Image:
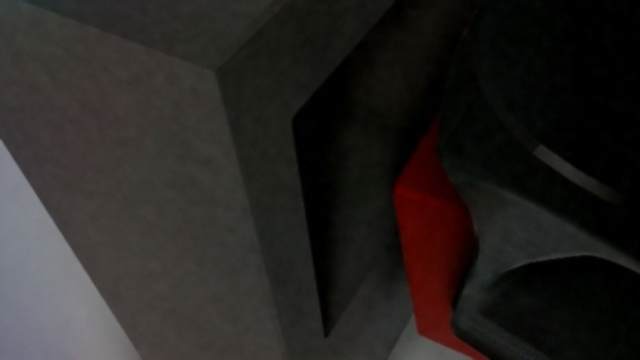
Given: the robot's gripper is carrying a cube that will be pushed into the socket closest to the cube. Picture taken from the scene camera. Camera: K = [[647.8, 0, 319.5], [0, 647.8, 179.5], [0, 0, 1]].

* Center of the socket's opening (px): [397, 136]
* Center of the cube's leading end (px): [459, 173]
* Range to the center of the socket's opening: 10.4 cm
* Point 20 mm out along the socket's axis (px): [519, 181]
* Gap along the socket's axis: 5.3 mm
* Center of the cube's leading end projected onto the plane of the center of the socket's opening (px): [434, 164]
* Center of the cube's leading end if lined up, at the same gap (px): [427, 147]
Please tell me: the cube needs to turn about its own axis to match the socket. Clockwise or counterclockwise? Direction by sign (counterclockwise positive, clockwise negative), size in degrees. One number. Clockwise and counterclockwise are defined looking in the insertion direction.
-4
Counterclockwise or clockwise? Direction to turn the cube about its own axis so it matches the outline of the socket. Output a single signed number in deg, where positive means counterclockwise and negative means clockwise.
-4
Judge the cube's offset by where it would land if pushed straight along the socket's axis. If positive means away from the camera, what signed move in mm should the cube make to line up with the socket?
-28.3 mm
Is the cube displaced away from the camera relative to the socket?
Yes
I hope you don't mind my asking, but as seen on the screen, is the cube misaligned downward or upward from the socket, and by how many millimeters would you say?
Downward, 2.3 mm
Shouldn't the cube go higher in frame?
Yes
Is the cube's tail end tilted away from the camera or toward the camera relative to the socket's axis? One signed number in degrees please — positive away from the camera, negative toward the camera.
-4
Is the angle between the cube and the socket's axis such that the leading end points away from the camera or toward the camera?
Away
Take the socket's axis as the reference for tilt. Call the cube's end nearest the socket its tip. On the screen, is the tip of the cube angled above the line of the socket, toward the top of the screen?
No
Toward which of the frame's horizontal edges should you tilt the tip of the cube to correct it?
Toward the top edge
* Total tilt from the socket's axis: 5°
